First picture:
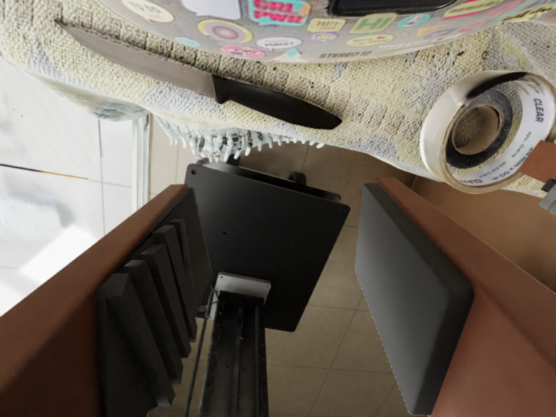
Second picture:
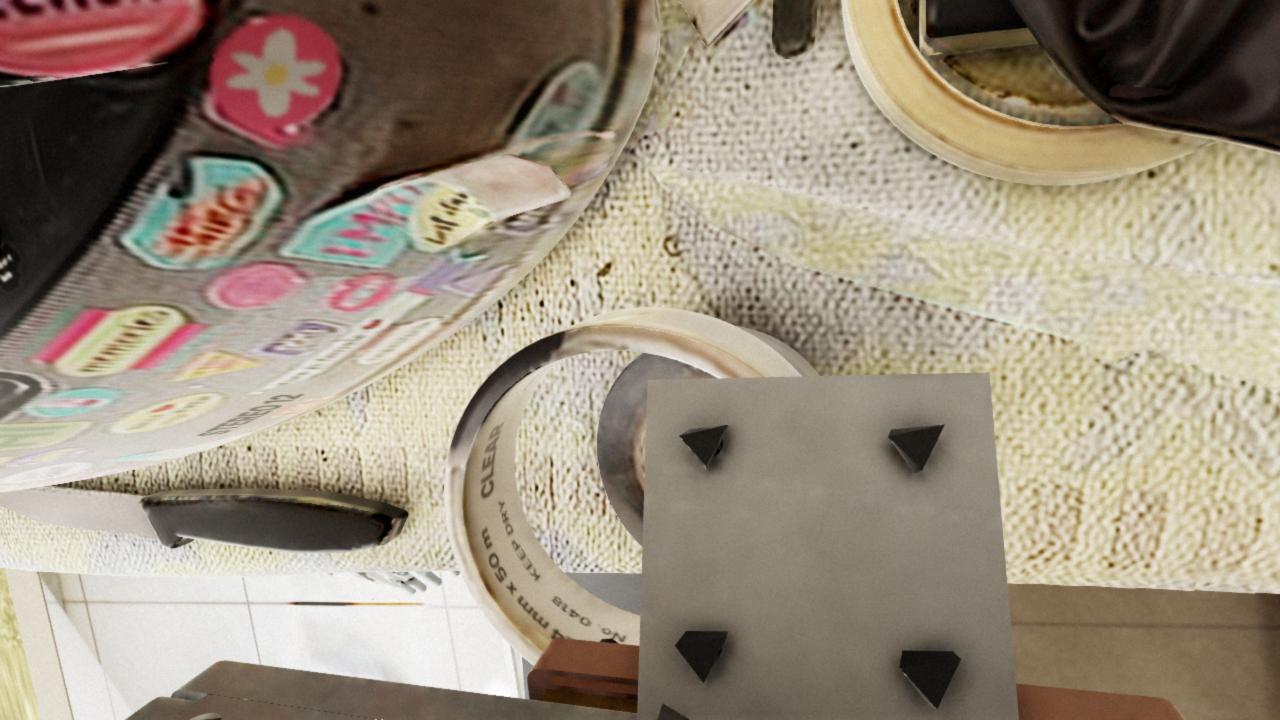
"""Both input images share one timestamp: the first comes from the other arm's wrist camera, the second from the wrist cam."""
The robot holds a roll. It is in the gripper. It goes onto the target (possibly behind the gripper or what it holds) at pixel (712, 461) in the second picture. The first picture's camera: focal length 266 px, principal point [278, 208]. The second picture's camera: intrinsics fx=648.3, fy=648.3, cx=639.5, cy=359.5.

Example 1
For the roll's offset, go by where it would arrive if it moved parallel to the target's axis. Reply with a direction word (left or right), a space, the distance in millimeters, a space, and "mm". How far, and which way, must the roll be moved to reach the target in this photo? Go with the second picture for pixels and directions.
right 12.7 mm
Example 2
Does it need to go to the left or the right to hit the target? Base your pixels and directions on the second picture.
right
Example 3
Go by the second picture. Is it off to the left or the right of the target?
left
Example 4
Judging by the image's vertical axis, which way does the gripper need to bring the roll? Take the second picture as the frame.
Up
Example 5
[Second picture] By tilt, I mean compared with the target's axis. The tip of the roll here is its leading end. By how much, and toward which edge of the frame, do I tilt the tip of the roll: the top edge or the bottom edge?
3.0° toward the bottom edge
